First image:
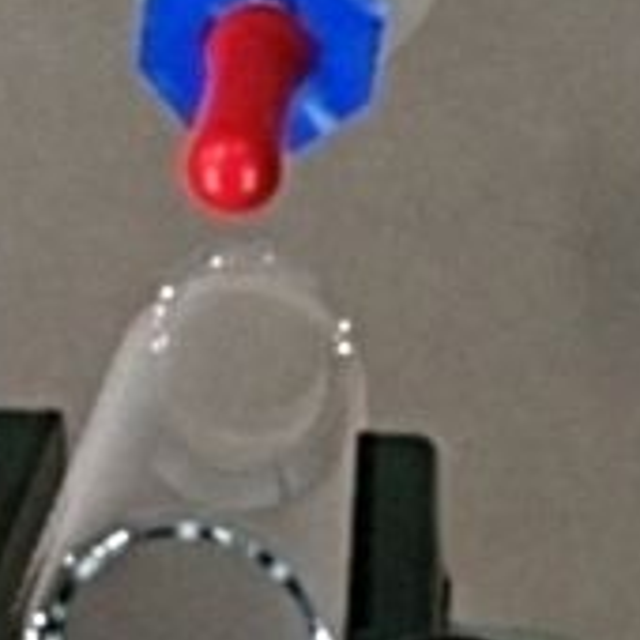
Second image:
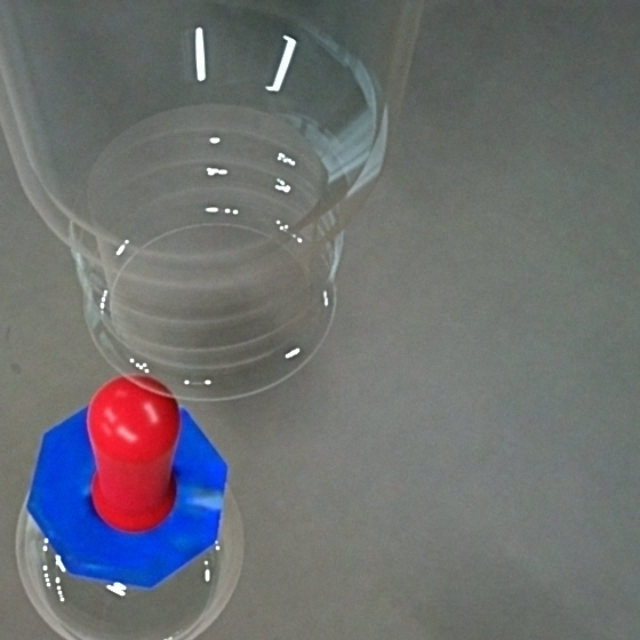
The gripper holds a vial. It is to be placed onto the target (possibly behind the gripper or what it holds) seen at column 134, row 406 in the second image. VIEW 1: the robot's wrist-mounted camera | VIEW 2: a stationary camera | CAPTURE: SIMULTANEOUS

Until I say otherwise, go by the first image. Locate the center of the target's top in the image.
(229, 186)
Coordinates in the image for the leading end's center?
(250, 335)
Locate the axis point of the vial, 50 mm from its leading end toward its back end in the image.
(209, 533)
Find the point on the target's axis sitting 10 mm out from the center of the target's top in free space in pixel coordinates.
(219, 225)
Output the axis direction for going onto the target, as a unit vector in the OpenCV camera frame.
[0.07, -0.39, 0.92]
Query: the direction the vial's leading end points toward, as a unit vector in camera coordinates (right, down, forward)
[0.04, -0.17, 0.98]
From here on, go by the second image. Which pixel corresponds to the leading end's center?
(210, 301)
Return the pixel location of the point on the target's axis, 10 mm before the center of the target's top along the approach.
(134, 374)
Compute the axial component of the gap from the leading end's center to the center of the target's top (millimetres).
26.7 mm
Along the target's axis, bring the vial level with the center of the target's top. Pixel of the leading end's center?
(189, 405)
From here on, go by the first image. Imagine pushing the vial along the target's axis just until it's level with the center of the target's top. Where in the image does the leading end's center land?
(271, 220)
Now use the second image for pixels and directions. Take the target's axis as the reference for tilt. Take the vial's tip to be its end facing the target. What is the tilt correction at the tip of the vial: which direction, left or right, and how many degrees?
Left, 8°
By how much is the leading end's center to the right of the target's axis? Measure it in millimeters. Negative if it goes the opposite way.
7.1
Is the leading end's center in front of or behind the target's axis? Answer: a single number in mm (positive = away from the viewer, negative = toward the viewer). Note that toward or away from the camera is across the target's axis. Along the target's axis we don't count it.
0.8
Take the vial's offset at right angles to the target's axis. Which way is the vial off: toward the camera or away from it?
Away from the camera, 0.8 mm.
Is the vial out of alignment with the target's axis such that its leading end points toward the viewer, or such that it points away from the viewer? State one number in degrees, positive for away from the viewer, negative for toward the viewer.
-10
